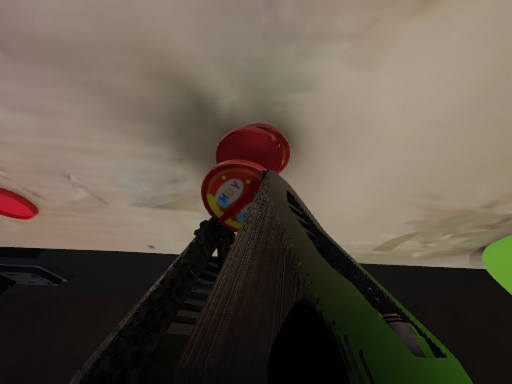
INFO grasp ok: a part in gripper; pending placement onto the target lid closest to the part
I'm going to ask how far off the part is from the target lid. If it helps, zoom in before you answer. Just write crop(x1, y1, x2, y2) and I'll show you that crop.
crop(130, 80, 310, 260)
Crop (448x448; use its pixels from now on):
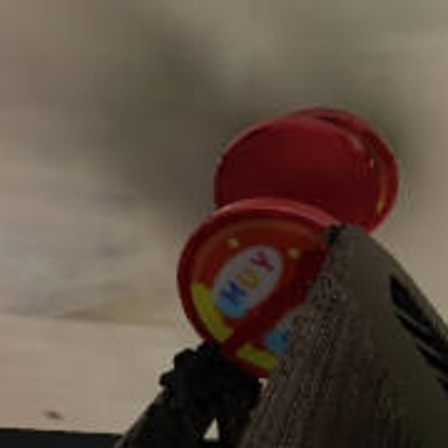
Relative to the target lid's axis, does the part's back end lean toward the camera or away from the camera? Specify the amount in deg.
Toward, 11°
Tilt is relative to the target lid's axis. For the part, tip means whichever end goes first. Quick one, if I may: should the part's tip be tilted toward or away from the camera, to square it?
Toward
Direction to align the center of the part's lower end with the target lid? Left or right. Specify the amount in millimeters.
Right, 2.0 mm
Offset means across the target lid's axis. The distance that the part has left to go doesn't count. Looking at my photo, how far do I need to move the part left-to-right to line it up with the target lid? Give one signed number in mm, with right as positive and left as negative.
+2.0 mm
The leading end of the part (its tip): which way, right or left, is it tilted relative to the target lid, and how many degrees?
Right, 13°
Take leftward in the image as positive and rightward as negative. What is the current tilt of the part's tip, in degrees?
-13°
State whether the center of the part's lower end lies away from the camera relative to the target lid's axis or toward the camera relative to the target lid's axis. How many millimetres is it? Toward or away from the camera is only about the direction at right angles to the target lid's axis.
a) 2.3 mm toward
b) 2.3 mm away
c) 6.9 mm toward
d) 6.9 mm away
b
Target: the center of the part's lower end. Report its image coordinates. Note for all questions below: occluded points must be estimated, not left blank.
[280, 297]
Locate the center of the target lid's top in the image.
[296, 202]
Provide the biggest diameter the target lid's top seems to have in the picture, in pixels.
165 px
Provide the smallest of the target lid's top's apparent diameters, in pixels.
140 px
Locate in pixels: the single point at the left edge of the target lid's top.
[212, 194]
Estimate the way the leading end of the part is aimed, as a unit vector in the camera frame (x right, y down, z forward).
[0.21, -0.51, 0.83]
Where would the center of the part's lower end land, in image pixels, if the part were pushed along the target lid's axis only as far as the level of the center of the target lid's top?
[289, 208]
